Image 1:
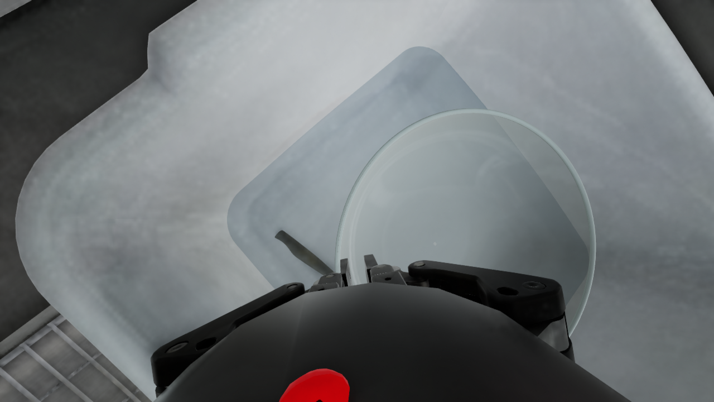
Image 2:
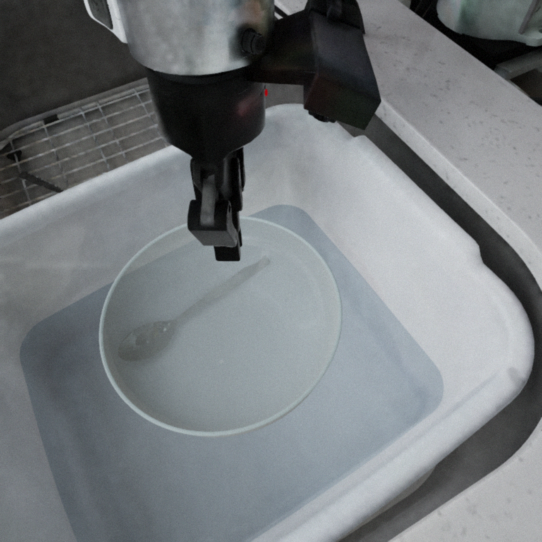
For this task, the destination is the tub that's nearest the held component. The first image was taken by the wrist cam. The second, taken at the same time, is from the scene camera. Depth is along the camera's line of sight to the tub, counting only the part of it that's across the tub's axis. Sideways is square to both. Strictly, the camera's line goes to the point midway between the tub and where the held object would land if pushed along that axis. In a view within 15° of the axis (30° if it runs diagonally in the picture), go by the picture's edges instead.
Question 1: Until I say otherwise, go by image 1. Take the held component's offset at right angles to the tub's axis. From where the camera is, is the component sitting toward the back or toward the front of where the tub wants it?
front
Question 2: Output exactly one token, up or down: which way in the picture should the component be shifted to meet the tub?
down
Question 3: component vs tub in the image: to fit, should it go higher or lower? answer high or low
low
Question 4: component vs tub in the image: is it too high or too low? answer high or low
high
